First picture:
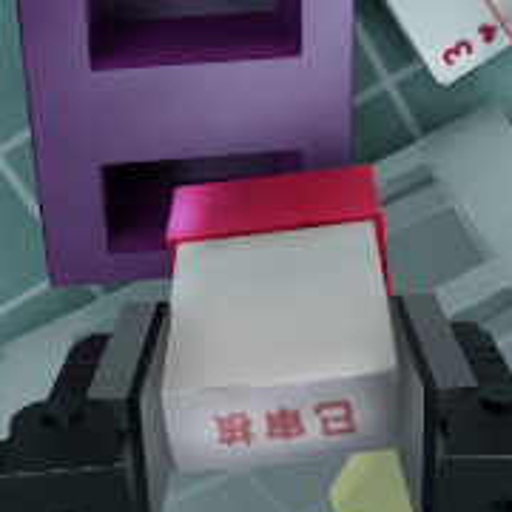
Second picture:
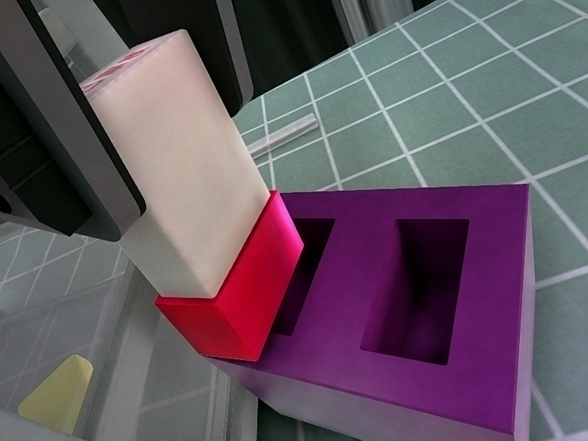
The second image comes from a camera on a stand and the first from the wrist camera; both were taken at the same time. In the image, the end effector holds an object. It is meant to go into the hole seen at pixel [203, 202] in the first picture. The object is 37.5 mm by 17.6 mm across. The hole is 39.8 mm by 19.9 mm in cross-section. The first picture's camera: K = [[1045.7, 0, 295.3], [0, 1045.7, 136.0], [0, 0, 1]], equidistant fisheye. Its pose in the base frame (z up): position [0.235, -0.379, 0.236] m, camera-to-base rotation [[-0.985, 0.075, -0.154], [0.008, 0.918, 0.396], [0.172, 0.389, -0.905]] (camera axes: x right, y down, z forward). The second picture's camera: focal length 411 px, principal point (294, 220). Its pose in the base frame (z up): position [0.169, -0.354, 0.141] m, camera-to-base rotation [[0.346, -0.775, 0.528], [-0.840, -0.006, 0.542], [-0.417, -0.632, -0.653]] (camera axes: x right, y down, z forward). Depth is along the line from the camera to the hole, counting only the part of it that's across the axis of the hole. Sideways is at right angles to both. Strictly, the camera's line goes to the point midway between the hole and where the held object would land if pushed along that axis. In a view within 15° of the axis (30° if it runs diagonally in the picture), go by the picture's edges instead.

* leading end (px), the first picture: (278, 215)
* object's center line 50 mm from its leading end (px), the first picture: (282, 366)
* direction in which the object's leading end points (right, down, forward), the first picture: [-0.03, -0.39, 0.92]
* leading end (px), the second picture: (255, 296)
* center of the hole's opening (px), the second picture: (286, 269)
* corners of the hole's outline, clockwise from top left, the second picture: (283, 218), (336, 218), (291, 336), (233, 325)
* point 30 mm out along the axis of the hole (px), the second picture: (235, 203)
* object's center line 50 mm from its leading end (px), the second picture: (153, 137)
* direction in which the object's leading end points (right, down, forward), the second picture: [0.35, 0.74, 0.58]
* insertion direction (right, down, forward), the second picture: [0.42, 0.63, 0.65]
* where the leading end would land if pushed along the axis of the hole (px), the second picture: (269, 310)
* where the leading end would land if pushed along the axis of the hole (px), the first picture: (272, 197)
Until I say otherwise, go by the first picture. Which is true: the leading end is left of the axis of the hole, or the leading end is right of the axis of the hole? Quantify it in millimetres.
right, 13.4 mm
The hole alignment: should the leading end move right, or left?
left
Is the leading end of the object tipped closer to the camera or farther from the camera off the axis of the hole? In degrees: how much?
farther, 2 deg
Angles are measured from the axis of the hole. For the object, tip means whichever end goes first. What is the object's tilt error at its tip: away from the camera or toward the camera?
The tip is off by 2° away from the camera.
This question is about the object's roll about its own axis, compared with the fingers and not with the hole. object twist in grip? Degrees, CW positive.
-6°
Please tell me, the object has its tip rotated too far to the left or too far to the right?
Too far to the right.
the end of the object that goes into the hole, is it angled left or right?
right
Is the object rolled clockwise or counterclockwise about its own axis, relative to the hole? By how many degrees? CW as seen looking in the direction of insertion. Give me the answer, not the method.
counterclockwise, 7 deg
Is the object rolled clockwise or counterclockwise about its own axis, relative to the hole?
counterclockwise
